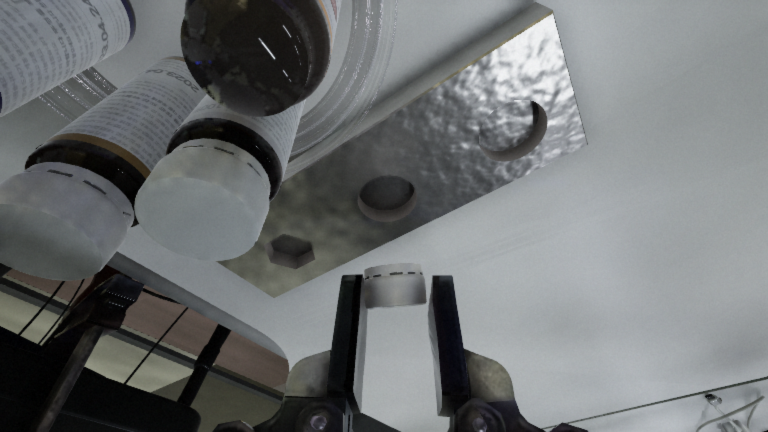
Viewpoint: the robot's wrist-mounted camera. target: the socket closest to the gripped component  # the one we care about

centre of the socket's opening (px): (387, 200)
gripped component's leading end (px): (392, 267)
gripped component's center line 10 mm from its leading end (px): (395, 296)
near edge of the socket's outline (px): (385, 175)
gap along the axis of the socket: 36 mm
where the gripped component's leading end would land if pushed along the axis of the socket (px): (386, 204)
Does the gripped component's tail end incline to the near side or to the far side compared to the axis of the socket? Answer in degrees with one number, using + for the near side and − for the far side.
-31.6
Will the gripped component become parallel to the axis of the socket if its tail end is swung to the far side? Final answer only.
no
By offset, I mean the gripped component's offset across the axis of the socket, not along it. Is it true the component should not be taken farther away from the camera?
Yes
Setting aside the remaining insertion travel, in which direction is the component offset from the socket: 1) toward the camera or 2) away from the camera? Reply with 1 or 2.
2
